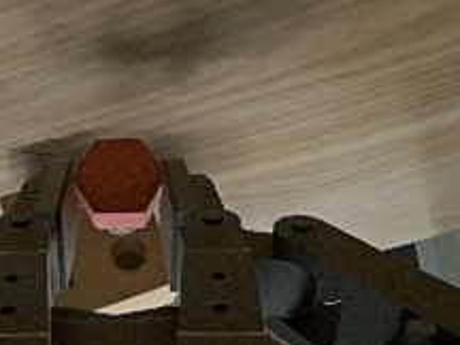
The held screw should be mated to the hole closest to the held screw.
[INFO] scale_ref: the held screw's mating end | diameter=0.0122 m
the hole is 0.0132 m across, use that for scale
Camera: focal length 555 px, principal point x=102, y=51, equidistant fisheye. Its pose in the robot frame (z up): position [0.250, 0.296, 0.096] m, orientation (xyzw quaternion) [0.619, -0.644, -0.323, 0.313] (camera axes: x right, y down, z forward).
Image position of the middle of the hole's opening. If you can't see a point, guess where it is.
x=128, y=253
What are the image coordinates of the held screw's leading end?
x=121, y=217
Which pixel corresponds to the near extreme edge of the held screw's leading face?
x=121, y=235
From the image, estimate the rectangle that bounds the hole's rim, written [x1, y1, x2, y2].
[110, 237, 146, 271]
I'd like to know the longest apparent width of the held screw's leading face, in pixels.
38 px
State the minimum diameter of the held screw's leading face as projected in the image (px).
35 px
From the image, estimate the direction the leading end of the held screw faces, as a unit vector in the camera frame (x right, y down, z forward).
[0.05, 0.60, 0.80]
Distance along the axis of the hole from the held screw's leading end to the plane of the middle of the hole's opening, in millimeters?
Hard to tell from this far: probably 13 to 35 mm. A closer look would help.
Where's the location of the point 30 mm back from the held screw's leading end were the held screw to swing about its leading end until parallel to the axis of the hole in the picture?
x=120, y=181
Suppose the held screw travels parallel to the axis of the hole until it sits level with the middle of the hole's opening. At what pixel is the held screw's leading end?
x=121, y=244
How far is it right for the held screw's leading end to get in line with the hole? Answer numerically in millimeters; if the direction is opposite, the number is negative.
2
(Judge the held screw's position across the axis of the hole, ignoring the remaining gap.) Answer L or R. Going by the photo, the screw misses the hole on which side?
L
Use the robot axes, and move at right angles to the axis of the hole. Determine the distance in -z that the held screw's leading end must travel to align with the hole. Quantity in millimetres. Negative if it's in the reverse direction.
-4
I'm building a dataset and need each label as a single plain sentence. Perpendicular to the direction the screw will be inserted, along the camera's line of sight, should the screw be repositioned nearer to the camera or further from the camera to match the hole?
It should be repositioned nearer to the camera.
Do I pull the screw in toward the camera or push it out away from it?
Pull it in toward the camera, 4 mm.
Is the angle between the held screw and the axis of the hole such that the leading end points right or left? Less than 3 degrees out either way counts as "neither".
neither
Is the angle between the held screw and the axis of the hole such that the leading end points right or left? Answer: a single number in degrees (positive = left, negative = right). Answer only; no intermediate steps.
-1
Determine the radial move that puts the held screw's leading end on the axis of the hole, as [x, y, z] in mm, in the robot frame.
[0.0, -2.3, 3.7]
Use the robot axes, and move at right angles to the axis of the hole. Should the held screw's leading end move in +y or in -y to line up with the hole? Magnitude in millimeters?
-y, 2 mm
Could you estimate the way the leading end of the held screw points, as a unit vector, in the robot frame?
[-1.00, -0.01, 0.00]
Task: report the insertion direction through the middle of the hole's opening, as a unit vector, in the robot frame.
[-1.00, 0.00, 0.00]
